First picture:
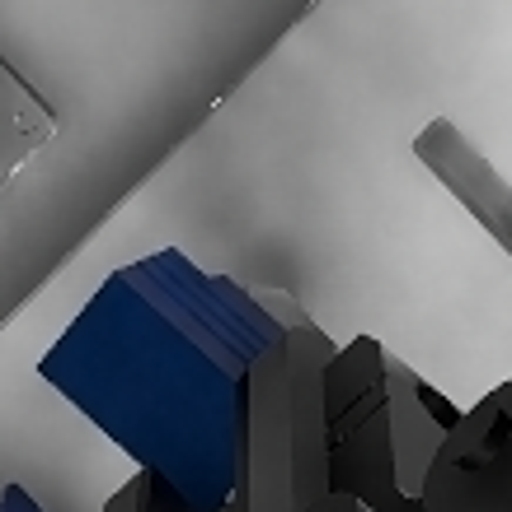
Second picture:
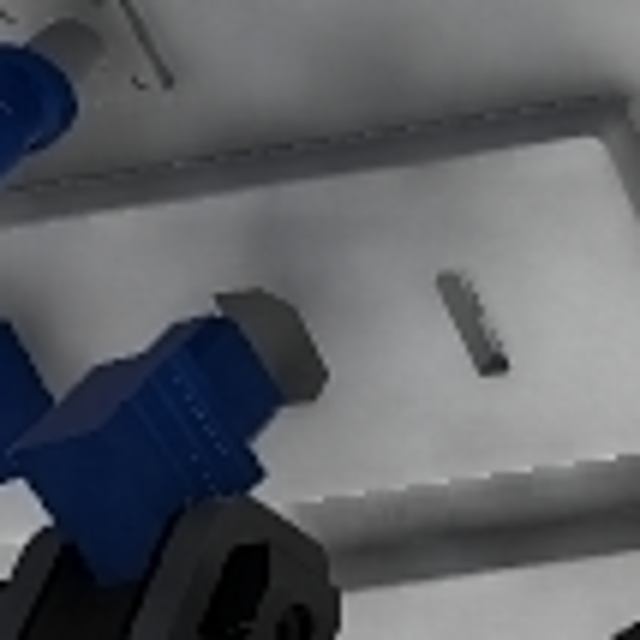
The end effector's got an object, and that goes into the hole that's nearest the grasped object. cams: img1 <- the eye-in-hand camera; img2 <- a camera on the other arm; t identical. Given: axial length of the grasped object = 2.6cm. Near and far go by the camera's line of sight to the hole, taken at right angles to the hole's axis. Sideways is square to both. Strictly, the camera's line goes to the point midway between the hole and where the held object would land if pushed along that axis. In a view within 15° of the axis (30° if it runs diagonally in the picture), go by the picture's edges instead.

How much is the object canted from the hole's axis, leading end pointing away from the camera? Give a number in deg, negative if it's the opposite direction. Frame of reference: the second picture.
+1

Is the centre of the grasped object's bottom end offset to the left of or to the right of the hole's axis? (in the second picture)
left

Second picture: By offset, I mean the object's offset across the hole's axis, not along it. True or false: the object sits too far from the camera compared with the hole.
False

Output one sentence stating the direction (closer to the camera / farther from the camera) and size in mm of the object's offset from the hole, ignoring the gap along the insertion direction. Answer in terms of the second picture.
The object is 3 mm closer to the camera.
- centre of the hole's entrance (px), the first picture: (287, 361)
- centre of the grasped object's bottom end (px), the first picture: (246, 345)
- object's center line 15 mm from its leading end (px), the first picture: (197, 374)
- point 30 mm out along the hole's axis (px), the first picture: (192, 426)
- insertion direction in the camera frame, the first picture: [0.36, -0.24, 0.90]
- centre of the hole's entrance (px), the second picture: (276, 347)
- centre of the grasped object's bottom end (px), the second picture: (232, 367)
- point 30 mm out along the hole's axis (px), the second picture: (125, 510)
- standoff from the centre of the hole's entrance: 0.8 cm
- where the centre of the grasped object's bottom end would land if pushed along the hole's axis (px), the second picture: (272, 324)
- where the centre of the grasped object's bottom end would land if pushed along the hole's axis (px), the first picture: (270, 329)
